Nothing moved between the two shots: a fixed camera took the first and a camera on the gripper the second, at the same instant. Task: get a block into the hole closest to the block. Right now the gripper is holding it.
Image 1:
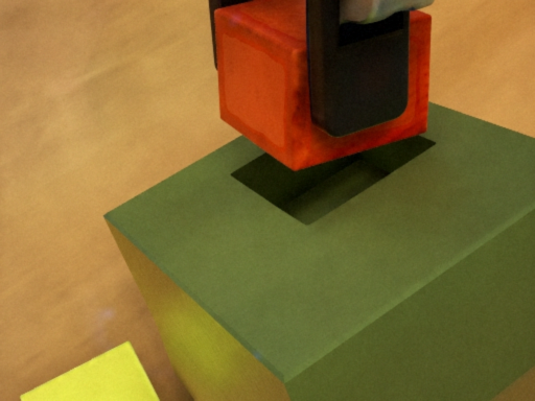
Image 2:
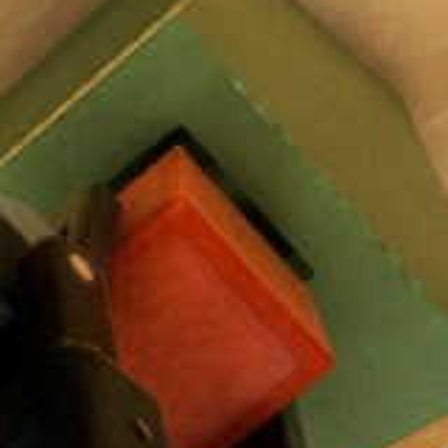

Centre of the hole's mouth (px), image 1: [327, 160]
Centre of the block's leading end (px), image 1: [319, 126]
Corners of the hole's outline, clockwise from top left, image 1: [226, 175], [344, 105], [438, 143], [307, 226]
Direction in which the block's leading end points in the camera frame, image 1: [0.04, 0.88, 0.47]
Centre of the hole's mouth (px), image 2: [174, 254]
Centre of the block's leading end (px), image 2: [166, 278]
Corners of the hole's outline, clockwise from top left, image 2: [42, 234], [180, 122], [318, 275], [168, 373]
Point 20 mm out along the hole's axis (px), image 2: [150, 308]
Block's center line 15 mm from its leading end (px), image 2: [168, 314]
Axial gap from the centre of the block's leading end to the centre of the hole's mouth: 10 mm
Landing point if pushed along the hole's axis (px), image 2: [177, 253]
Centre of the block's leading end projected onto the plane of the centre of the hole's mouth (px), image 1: [329, 159]
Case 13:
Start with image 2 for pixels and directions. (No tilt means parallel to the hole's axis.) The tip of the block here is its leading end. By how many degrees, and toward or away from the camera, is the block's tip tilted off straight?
12 degrees, away from the camera.
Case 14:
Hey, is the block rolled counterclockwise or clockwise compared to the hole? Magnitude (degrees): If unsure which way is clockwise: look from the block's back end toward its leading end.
1° clockwise
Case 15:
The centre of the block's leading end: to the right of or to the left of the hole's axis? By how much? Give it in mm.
0 mm
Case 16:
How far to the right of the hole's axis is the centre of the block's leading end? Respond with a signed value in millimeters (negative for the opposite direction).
0
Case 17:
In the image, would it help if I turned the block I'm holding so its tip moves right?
Yes
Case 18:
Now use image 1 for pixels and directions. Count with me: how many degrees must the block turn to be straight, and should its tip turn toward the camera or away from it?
3 degrees, away from the camera.
